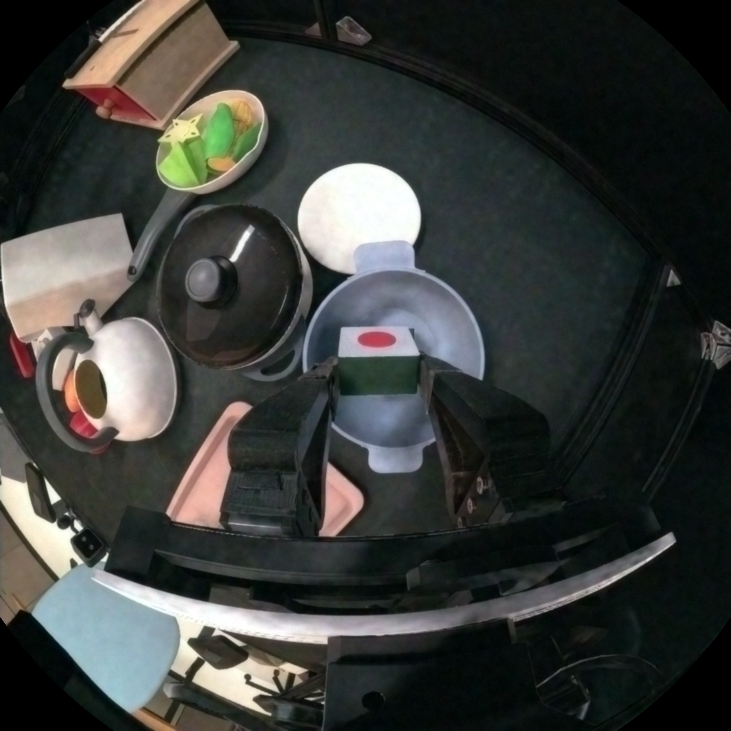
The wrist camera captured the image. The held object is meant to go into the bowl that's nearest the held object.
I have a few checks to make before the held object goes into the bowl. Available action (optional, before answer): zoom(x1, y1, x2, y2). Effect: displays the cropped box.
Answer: zoom(180, 170, 520, 510)
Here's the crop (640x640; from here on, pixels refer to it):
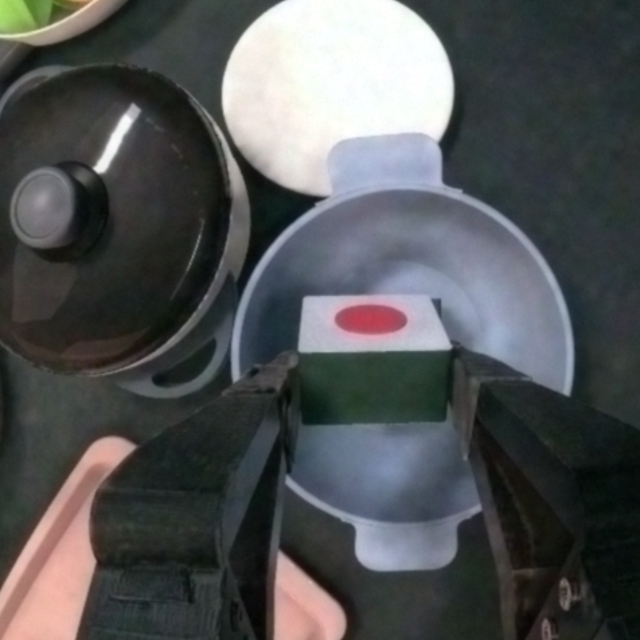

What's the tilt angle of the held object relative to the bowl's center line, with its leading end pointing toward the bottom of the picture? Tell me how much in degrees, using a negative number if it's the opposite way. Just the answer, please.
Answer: -21.1

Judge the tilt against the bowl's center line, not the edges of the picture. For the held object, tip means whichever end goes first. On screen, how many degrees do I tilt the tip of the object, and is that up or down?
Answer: 21.1°, down

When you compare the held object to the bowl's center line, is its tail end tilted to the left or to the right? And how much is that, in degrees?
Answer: Right, 3.6°

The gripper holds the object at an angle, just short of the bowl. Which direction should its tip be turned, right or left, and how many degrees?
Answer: Right, 3.6 degrees

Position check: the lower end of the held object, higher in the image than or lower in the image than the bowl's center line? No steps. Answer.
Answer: Higher

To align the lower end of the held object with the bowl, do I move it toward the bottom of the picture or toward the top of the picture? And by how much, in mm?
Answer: Down, 13 mm

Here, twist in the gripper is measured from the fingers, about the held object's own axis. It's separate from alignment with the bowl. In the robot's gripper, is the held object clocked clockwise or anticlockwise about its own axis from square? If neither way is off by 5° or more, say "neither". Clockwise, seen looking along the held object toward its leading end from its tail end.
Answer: neither

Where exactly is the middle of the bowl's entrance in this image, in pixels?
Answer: (406, 361)

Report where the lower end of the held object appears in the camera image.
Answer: (366, 327)

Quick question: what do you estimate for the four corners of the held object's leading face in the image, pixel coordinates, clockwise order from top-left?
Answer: (303, 296), (429, 294), (425, 357), (306, 359)

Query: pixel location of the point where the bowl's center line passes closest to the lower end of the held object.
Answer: (411, 370)

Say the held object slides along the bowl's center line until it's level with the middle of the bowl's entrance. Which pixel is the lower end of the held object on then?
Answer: (367, 323)

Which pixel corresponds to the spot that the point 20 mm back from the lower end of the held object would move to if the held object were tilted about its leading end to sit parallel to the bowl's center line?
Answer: (365, 331)
